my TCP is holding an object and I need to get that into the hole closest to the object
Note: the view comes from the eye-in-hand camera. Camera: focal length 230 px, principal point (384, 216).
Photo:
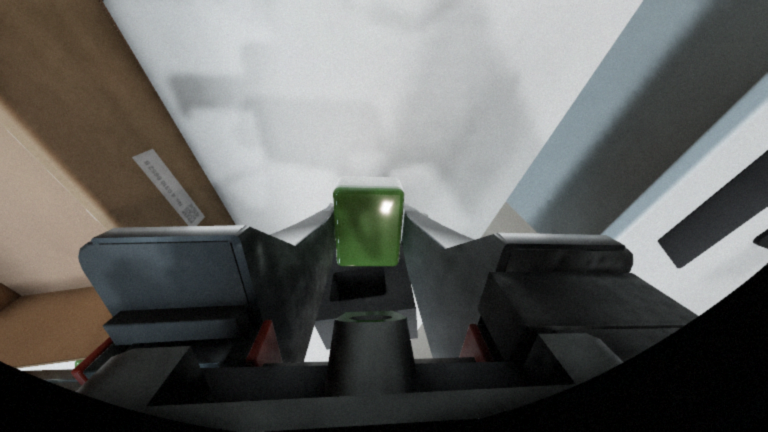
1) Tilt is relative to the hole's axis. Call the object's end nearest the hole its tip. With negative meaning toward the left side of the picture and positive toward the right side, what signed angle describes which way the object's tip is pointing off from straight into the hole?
-10.7°
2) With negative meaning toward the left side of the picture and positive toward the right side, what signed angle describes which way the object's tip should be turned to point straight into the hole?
+10.7°
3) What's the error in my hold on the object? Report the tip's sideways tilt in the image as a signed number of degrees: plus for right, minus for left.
-10.7°
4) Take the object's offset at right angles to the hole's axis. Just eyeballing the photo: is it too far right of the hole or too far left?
It's too far right.
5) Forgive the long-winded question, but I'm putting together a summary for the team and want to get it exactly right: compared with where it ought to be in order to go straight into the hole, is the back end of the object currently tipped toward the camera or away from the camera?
Away
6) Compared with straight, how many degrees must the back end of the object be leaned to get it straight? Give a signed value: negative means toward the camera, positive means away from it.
-6.2°
